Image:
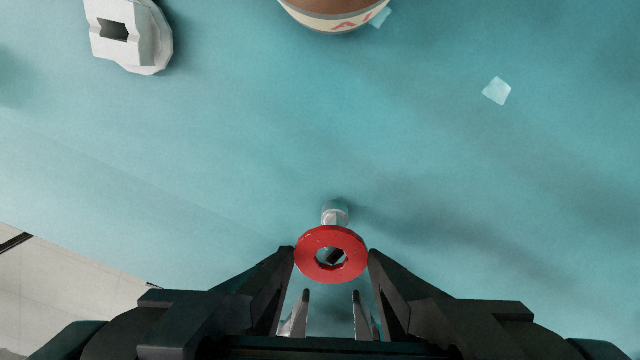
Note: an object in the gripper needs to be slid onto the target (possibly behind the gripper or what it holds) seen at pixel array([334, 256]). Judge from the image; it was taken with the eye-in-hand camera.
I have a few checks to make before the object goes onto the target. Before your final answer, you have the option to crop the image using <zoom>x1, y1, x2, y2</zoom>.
<zoom>280, 210, 380, 310</zoom>
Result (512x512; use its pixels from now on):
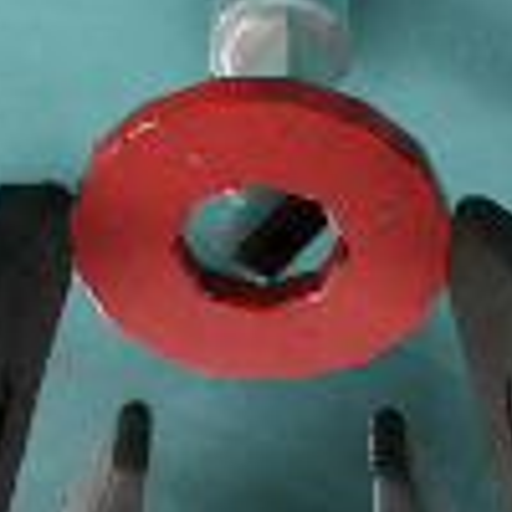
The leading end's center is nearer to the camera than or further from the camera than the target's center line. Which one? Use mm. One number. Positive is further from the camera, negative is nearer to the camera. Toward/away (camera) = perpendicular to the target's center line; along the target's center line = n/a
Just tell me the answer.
-7.2
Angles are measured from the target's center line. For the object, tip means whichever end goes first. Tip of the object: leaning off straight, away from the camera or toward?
Toward
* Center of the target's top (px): (279, 238)
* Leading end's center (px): (259, 219)
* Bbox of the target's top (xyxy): [222, 189, 338, 285]
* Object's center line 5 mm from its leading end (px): (259, 252)
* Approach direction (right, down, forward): [0.06, -0.42, 0.90]
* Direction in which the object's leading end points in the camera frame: [0.06, -0.48, 0.88]
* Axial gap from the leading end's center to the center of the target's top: 4.9 mm
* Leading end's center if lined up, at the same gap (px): (279, 267)
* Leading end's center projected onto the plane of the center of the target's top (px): (260, 191)
